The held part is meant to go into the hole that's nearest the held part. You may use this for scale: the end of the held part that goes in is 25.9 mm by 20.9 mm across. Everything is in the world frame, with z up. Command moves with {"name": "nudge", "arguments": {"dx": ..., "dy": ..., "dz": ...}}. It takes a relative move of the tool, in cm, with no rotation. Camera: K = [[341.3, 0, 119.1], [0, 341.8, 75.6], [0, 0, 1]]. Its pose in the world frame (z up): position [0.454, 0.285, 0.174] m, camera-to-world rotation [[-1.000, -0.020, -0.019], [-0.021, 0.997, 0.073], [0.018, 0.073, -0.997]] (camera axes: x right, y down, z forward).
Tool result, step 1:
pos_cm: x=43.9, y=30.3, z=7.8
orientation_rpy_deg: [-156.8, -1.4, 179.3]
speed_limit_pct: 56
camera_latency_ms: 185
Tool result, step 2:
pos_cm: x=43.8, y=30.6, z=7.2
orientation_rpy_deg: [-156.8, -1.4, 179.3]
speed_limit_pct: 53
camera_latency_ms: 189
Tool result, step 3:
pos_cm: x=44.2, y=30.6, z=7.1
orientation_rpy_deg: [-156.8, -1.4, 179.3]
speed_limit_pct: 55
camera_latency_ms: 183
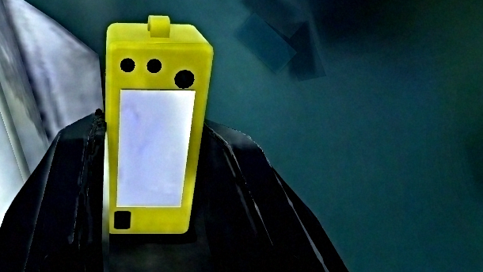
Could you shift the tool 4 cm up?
{"name": "nudge", "arguments": {"dx": 0.0, "dy": 0.0, "dz": 4.0}}
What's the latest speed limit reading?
55%
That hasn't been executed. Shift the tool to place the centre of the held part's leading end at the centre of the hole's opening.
{"name": "nudge", "arguments": {"dx": -0.2, "dy": 0.1, "dz": -0.3}}
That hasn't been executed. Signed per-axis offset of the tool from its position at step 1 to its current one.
x=0.3, y=0.3, z=-0.7
